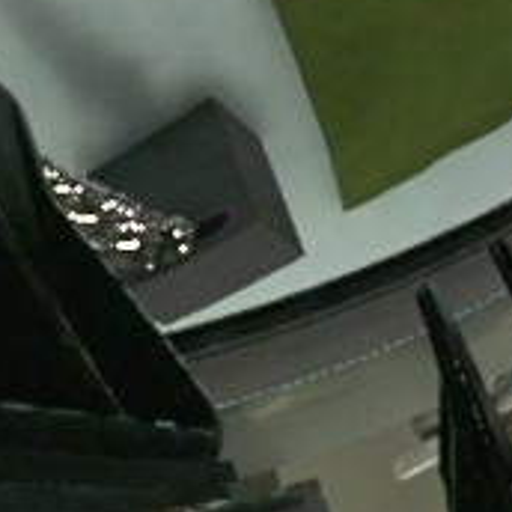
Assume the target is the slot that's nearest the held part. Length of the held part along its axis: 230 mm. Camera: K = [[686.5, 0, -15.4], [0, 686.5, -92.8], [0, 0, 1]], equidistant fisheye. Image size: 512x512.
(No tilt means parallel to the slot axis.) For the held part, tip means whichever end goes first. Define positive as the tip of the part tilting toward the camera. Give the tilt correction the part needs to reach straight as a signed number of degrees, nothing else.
4
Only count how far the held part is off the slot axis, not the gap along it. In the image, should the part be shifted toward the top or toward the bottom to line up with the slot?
Toward the top
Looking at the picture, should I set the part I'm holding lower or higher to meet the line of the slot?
higher
